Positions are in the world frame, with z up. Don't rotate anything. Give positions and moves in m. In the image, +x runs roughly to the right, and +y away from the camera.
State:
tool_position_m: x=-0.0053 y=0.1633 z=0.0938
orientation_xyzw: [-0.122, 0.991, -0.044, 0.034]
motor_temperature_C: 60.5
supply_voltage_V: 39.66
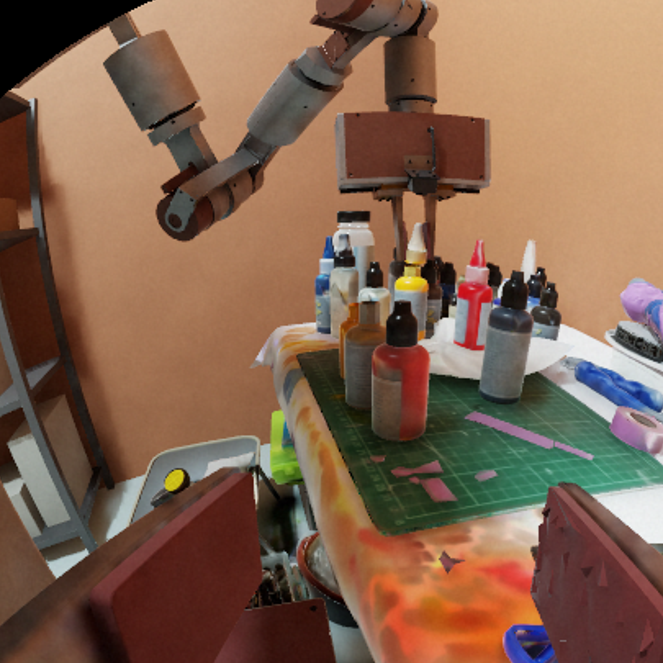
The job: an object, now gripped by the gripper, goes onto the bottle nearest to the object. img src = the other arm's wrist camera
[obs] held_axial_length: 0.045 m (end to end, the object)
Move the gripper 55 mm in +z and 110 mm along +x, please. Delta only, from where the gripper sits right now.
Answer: x=0.1100 y=0.0000 z=0.0550
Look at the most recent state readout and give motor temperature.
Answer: 60.5 C
